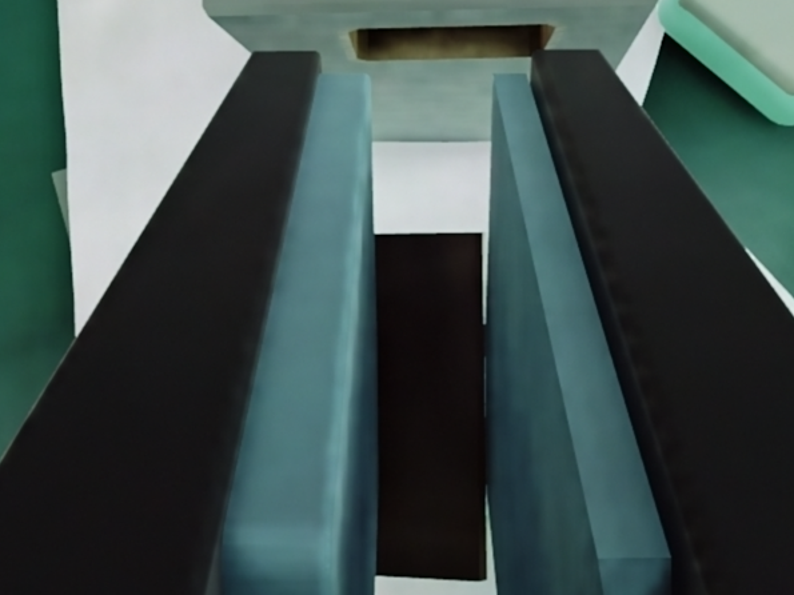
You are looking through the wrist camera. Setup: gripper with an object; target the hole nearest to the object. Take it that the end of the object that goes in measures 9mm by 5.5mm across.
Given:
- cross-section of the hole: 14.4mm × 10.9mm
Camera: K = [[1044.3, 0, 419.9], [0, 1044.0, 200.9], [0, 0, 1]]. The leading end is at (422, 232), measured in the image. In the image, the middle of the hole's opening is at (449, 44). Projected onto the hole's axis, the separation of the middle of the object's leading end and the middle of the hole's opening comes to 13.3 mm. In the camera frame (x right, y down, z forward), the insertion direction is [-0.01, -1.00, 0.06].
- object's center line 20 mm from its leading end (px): (426, 523)
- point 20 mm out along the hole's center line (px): (452, 329)
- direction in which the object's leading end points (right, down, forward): [-0.01, -1.00, 0.04]
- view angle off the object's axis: 90°
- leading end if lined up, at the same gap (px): (451, 232)
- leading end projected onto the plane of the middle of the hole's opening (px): (421, 43)
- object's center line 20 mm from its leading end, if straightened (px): (425, 525)

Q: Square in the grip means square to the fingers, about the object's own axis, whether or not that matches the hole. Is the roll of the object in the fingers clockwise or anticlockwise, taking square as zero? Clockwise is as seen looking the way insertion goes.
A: anticlockwise

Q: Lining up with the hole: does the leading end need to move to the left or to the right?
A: right

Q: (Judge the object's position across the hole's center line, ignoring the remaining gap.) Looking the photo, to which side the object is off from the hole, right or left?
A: Left

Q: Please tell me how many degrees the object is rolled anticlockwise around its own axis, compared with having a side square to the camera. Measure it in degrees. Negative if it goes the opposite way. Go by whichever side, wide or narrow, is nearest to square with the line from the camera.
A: 11

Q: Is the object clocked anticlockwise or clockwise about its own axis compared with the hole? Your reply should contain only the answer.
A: anticlockwise

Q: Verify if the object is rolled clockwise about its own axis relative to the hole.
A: no
